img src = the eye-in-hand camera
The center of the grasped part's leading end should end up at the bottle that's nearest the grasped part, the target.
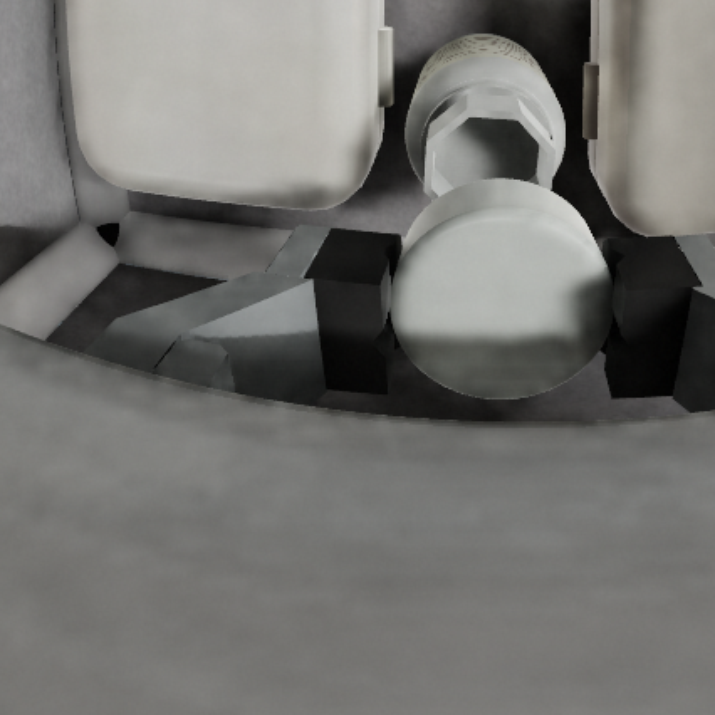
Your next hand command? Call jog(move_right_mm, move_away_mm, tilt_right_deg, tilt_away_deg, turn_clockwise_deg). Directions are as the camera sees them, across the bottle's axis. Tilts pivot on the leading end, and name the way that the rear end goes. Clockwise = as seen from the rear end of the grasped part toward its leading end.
jog(0.1, -8.1, 1, 6, 0)
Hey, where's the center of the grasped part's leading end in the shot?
(499, 269)
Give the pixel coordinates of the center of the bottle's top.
(489, 171)
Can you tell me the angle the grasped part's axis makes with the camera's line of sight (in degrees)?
25
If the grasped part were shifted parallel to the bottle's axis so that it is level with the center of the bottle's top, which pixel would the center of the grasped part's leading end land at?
(493, 212)
